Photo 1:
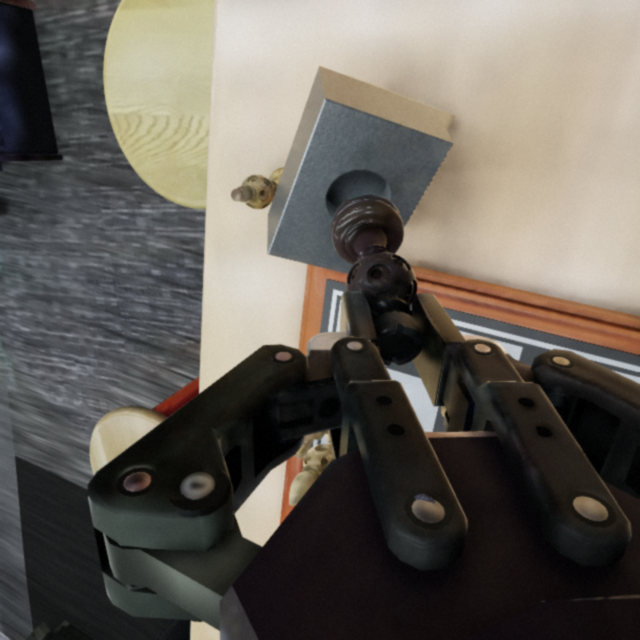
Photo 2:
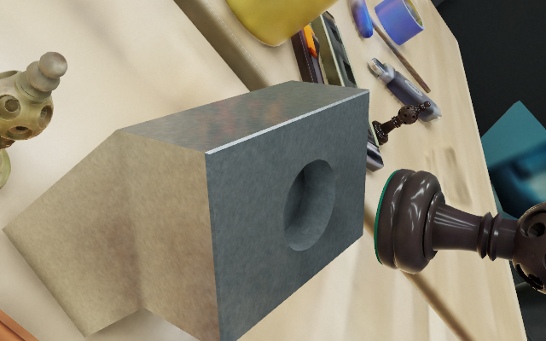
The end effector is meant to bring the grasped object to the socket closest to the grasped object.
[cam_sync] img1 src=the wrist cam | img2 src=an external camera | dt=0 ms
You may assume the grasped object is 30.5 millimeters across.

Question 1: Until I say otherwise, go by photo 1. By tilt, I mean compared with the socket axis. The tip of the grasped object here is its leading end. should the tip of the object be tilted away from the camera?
no
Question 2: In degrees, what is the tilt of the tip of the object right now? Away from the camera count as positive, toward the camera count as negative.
+6°
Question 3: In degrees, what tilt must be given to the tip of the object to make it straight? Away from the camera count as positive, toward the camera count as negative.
-6°
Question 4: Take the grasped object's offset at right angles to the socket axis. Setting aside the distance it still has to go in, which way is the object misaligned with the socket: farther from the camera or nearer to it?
Nearer
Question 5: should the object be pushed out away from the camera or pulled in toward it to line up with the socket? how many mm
pushed out away from the camera, 4 mm
